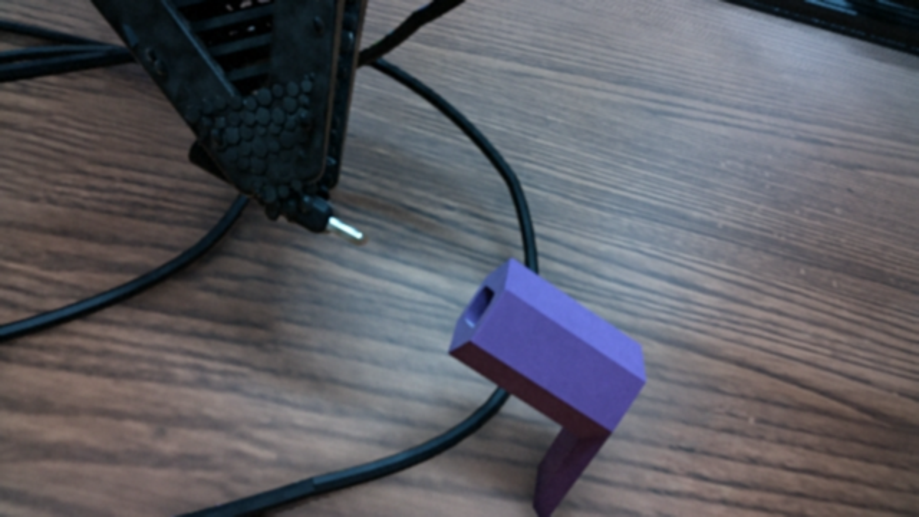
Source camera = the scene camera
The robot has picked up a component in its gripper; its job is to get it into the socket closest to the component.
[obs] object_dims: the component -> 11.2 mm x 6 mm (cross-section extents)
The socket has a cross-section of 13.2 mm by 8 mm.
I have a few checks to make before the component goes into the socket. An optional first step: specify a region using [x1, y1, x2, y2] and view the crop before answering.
[30, 20, 520, 510]
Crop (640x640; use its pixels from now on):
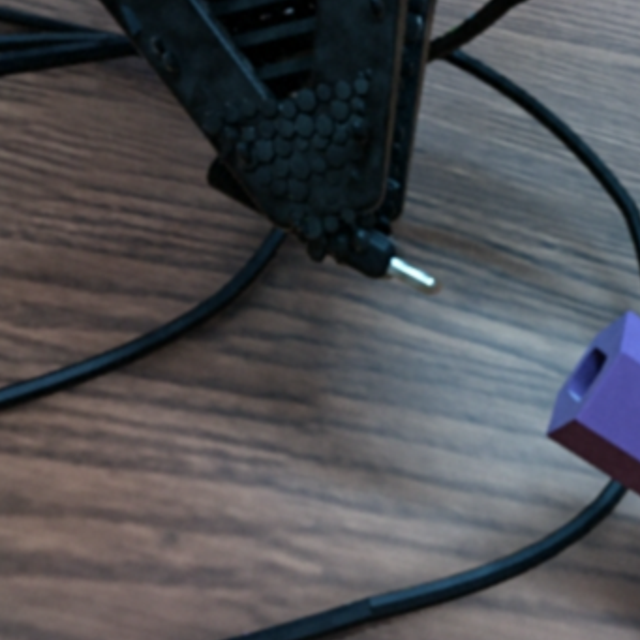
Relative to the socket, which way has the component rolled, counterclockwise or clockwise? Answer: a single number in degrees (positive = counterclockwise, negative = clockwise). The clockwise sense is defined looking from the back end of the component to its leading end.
0.3
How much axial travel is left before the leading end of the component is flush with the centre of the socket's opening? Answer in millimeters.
25.3 mm
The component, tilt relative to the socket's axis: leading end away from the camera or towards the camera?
Towards
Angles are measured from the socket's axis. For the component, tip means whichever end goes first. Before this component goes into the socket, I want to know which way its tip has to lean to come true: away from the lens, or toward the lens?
Away from the lens
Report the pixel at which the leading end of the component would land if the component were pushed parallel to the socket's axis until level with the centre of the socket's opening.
(582,384)
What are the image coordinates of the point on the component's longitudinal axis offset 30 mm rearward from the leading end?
(253,187)
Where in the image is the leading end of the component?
(438,290)
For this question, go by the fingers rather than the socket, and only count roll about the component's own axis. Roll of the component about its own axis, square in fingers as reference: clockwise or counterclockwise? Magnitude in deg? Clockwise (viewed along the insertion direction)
Clockwise, 0.9°
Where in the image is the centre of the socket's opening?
(586,373)
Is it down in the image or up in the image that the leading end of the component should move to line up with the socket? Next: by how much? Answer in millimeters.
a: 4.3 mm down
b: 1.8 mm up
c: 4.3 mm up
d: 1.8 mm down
b
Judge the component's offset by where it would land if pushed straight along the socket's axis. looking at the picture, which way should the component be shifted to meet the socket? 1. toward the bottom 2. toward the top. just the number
2
